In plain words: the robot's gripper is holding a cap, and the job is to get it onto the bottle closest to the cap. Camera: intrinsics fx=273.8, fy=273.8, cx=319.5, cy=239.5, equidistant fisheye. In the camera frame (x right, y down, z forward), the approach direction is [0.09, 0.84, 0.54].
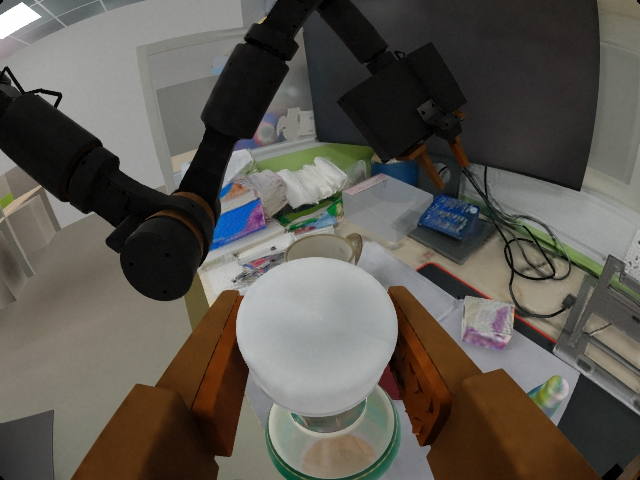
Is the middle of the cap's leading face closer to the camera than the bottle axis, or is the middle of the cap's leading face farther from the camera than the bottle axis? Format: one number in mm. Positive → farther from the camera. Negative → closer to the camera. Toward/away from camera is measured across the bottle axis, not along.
-4
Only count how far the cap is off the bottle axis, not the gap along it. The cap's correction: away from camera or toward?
Away from the camera.
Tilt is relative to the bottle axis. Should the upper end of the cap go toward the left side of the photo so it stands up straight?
Yes
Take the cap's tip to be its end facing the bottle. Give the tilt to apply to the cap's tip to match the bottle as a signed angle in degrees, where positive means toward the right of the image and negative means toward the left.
+4°
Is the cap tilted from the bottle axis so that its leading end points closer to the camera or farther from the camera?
farther
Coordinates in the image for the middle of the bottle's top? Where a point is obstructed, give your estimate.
[323, 385]
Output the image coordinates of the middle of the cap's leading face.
[316, 350]
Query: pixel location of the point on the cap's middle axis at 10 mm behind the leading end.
[316, 330]
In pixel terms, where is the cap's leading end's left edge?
[248, 357]
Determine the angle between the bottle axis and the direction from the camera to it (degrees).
27
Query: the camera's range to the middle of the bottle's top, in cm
8.7 cm
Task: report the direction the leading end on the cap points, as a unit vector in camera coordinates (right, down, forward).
[-0.02, 0.72, 0.69]
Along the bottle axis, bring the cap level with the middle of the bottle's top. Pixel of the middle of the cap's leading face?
[325, 397]
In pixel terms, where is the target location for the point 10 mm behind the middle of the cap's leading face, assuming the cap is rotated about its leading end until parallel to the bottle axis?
[311, 322]
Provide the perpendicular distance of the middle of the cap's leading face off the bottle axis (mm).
4
